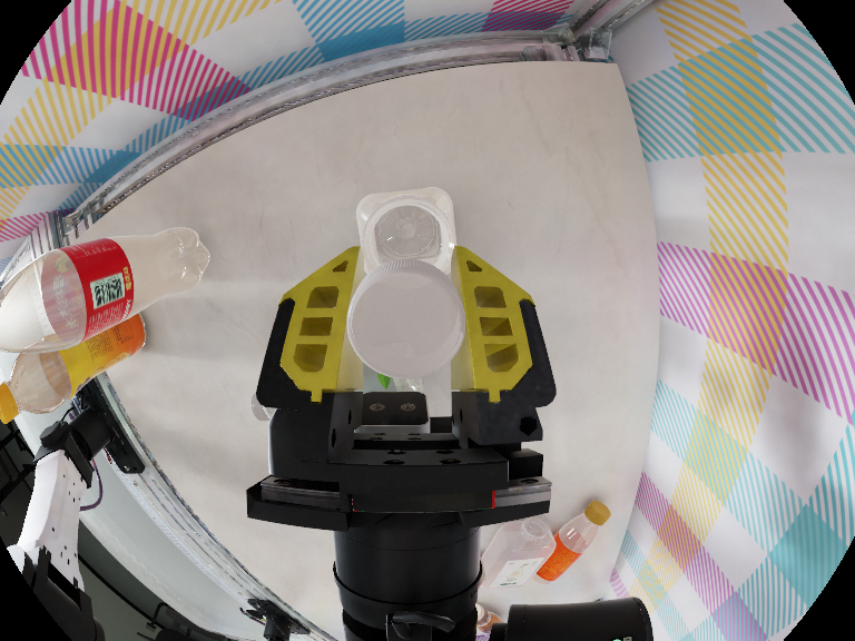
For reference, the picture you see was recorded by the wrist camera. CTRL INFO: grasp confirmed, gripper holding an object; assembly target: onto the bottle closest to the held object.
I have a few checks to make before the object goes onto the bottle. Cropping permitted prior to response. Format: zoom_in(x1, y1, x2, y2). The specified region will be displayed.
zoom_in(240, 150, 610, 520)
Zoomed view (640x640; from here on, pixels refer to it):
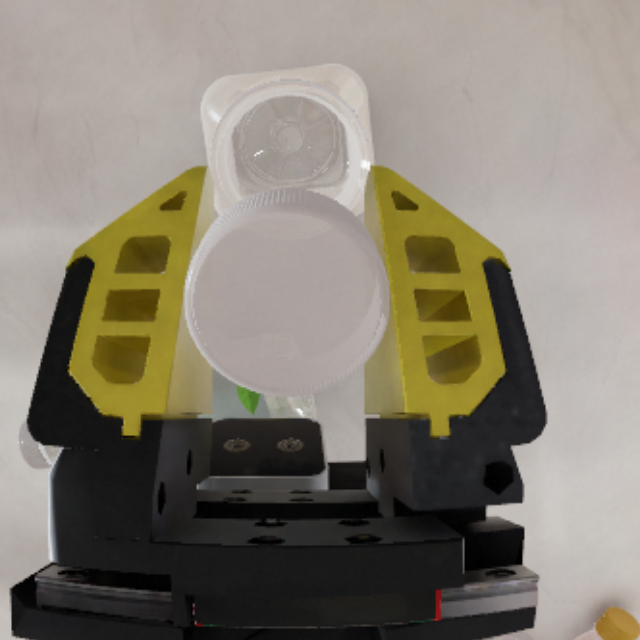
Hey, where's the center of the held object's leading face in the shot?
(287, 281)
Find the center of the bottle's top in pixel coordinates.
(289, 163)
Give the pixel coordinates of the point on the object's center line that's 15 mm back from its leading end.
(286, 307)
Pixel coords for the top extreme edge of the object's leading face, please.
(286, 187)
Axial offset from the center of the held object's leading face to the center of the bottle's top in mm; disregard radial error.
Unclear from nearly end-on: roughly 9 to 23 mm. A side view would settle it.
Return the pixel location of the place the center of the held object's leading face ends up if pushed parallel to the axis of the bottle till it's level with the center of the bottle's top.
(287, 266)
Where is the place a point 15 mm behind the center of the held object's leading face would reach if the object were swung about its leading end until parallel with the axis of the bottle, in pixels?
(287, 304)
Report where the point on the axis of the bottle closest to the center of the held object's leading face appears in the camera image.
(290, 168)
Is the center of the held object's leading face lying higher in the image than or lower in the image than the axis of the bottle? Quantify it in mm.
Lower, 24.0 mm
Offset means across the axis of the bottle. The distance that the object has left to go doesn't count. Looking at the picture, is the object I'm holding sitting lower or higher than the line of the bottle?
lower
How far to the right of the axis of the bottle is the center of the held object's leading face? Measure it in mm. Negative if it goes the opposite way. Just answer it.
-0.8
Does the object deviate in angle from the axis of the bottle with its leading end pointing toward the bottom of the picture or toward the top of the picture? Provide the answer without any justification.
Up
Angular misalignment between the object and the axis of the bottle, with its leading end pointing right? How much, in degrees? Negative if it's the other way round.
1
